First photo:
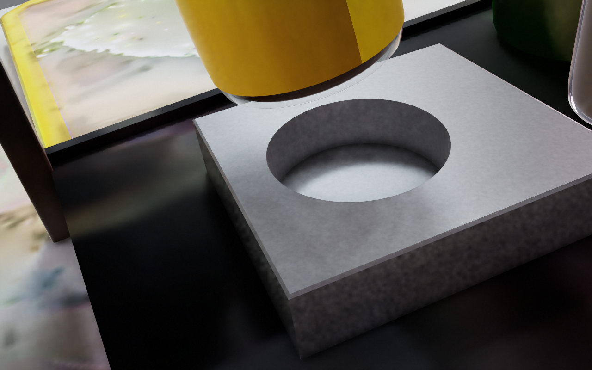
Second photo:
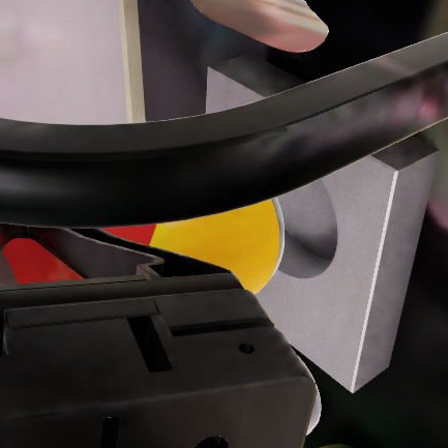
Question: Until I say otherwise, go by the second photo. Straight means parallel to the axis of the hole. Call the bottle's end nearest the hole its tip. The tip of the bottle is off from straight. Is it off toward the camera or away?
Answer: away
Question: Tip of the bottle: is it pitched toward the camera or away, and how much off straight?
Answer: Away, 9.9°
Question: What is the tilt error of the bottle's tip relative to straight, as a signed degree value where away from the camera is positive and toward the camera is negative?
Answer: +9.9°
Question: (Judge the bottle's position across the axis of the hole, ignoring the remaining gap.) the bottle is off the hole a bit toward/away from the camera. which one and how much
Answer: toward, 9.3 mm
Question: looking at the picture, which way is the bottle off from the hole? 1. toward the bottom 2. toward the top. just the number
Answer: 2
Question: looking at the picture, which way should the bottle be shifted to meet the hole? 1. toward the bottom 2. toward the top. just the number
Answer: 1
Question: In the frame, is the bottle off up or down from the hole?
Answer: up
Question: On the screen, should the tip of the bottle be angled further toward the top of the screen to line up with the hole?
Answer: Yes
